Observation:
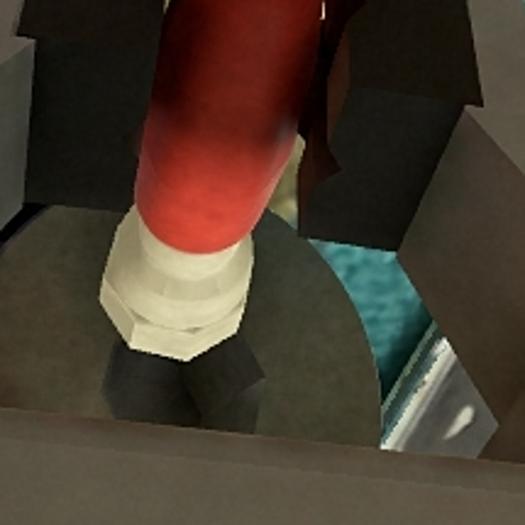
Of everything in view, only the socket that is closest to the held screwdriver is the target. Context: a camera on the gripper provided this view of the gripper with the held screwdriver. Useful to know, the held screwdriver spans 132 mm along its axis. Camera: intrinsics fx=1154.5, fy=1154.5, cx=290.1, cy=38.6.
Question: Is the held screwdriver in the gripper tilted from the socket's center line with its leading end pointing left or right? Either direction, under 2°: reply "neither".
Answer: right
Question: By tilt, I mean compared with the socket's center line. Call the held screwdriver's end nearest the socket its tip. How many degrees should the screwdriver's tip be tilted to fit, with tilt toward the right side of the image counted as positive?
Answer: -14°
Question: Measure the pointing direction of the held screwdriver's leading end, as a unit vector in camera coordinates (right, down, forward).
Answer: [-0.20, 0.64, 0.74]
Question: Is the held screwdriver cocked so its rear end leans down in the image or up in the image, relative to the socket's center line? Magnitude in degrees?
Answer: up, 9°
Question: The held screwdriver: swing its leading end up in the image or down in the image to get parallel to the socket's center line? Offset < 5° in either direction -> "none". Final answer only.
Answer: up
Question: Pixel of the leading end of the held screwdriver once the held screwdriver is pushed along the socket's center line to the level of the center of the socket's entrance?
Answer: [160, 305]
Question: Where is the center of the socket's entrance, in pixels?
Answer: [186, 383]
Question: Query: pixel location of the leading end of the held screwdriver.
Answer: [173, 294]
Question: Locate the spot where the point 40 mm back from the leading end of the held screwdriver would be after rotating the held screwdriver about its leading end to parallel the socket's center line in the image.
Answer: [348, 141]
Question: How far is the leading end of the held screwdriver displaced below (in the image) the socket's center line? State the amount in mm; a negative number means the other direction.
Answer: -8.2
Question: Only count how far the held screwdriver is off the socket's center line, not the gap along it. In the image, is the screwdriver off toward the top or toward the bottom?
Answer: Top
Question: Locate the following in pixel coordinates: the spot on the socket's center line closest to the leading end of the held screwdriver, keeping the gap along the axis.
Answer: [199, 374]
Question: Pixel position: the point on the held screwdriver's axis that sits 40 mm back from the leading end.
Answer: [233, 62]
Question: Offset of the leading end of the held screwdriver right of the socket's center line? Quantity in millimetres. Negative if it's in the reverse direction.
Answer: -3.4
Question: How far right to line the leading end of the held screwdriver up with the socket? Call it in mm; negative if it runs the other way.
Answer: 3.4
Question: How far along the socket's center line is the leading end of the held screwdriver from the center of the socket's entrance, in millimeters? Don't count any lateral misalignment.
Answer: 3.9 mm
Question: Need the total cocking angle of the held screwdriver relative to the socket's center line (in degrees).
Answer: 16°
